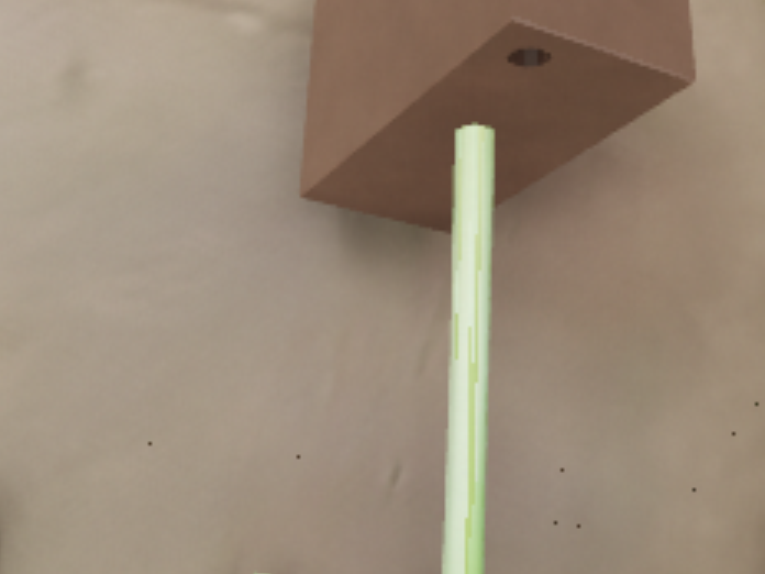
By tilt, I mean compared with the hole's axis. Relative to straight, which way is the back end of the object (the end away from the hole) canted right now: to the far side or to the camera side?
Far side
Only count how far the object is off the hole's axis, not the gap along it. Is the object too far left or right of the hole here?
left
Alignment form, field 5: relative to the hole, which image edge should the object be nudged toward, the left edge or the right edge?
Right edge
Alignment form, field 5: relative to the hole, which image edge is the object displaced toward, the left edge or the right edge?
Left edge
